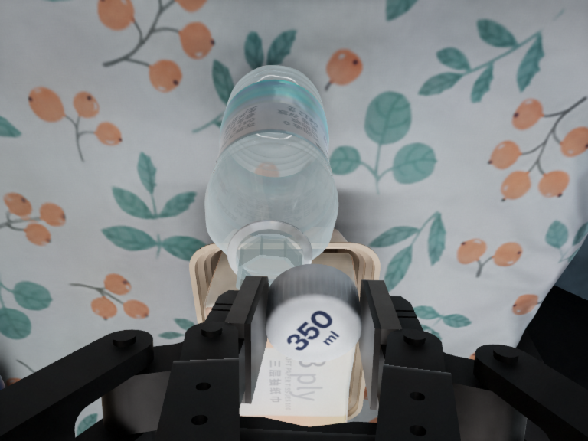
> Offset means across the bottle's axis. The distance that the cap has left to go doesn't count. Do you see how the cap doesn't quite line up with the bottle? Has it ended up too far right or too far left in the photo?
It's ended up too far right.

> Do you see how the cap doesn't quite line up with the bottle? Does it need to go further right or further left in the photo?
It needs to go further left.

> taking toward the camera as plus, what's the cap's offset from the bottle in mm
+5.3 mm

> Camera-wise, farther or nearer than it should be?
Nearer

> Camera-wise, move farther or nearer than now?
Farther
